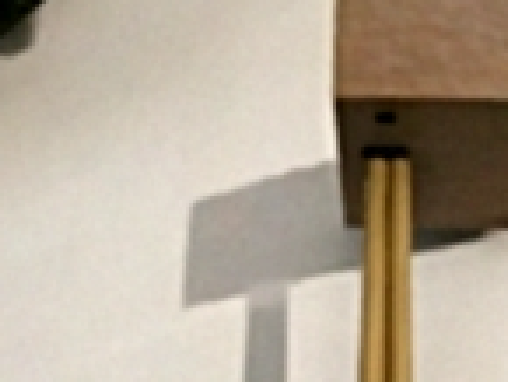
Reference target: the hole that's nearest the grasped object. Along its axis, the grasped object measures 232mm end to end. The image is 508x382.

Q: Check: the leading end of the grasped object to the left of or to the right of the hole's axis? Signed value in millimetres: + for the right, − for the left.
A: +0.7
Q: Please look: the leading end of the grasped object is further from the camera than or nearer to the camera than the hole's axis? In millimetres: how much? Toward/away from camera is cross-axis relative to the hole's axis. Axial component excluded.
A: Further, 0.6 mm
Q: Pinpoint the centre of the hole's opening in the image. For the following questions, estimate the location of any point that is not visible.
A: (385, 152)
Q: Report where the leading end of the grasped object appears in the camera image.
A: (387, 162)
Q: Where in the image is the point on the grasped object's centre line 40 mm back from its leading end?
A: (386, 313)
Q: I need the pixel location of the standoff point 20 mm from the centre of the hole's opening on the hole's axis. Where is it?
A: (384, 224)
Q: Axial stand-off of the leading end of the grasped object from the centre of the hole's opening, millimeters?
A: 2.5 mm
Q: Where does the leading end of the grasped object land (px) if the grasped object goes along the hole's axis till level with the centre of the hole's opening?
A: (387, 153)
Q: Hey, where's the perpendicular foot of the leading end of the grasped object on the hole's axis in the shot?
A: (385, 161)
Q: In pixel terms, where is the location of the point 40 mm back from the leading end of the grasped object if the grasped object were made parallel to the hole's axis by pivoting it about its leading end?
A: (387, 312)
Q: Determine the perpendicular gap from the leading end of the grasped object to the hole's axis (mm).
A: 0.9 mm
